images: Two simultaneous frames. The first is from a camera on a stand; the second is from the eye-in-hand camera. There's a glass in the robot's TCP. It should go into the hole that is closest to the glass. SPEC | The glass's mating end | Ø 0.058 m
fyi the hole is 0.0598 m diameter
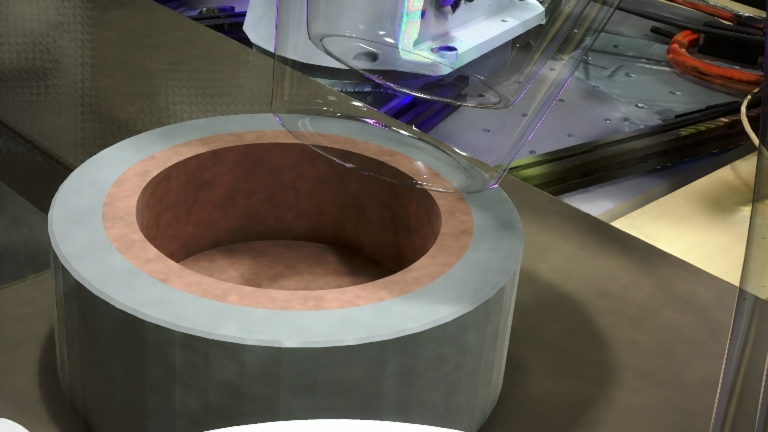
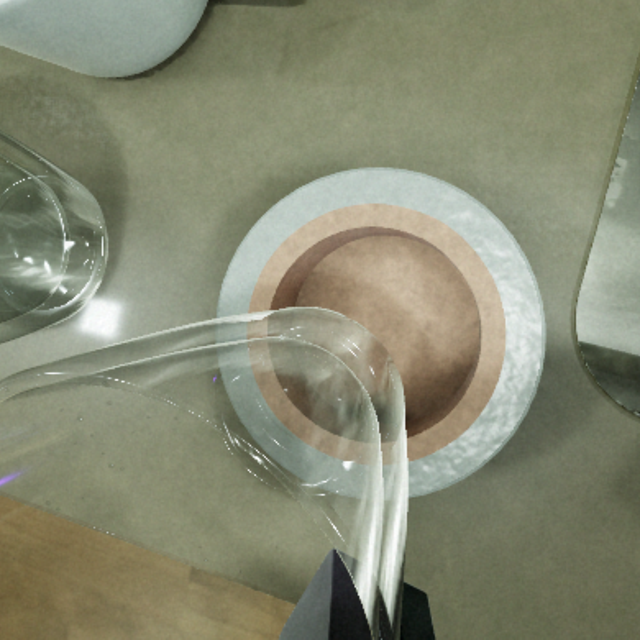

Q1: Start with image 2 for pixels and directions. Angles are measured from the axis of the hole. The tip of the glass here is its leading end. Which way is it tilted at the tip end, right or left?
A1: right
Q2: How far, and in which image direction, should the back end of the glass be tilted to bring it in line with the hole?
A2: 7° to the right
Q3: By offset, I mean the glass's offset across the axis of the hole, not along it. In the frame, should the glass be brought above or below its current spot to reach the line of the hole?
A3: Above
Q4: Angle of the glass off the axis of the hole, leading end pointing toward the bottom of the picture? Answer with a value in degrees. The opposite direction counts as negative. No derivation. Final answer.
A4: -16
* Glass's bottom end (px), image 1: (383, 150)
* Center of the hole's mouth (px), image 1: (290, 208)
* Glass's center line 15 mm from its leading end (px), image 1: (408, 79)
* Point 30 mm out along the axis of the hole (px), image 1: (296, 66)
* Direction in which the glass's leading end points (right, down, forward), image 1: [-0.32, 0.90, 0.29]
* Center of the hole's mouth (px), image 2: (370, 335)
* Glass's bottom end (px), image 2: (317, 389)
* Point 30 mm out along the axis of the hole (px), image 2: (348, 344)
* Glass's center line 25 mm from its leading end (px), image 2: (277, 437)
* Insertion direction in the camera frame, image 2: [0.21, -0.03, 0.98]
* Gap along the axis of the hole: 0.0115 m
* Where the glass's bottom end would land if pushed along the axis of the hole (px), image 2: (327, 382)
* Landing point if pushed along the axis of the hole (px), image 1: (378, 202)
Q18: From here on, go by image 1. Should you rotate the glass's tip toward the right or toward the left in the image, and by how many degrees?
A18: Toward the right, 15°
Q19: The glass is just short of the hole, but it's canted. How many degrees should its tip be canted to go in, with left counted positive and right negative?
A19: -15°
